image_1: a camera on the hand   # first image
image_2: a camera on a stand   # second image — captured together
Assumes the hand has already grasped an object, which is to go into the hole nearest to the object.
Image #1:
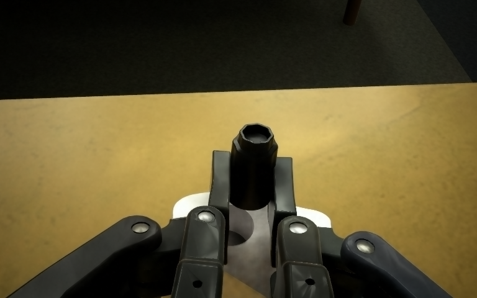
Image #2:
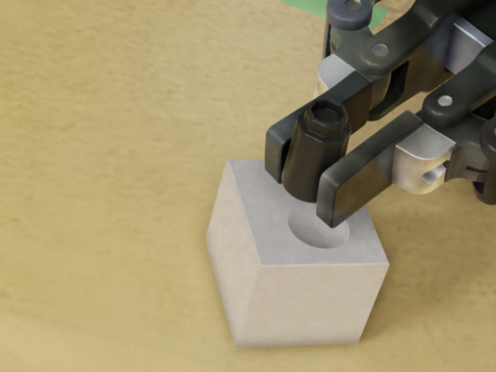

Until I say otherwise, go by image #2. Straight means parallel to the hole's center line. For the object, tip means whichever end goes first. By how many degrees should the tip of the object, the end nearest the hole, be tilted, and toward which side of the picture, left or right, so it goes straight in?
3° to the left
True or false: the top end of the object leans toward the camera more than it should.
True
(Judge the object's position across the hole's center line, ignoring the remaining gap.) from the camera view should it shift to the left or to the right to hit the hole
to the right
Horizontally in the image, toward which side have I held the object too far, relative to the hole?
The left.
